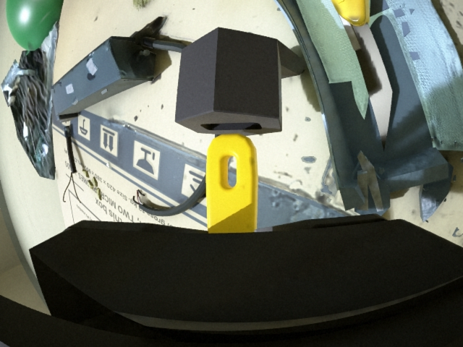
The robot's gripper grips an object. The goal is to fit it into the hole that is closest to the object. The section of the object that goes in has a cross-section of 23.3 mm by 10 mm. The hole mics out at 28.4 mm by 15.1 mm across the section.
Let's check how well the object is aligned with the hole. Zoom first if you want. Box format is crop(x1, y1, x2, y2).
crop(150, 100, 310, 260)
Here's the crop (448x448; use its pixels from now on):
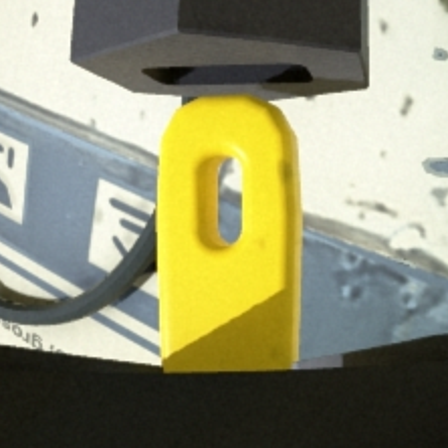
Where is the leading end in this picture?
(229, 97)
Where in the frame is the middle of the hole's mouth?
(228, 75)
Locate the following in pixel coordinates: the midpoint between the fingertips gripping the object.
(227, 402)
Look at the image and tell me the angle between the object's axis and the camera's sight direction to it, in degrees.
80 degrees
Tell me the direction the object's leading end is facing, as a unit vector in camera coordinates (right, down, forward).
[0.00, -1.00, 0.01]
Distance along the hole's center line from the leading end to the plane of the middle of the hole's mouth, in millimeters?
3.9 mm
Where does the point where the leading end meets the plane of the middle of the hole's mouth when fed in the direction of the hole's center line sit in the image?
(229, 75)
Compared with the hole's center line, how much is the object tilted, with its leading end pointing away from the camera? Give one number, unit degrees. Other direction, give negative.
0
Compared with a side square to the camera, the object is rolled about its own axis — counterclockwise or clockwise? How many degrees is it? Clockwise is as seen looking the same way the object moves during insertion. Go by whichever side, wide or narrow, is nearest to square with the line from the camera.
counterclockwise, 17 degrees
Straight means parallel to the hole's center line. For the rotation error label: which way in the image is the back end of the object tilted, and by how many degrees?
Right, 2°
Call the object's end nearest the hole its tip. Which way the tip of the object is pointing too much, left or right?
It points too much to the left.
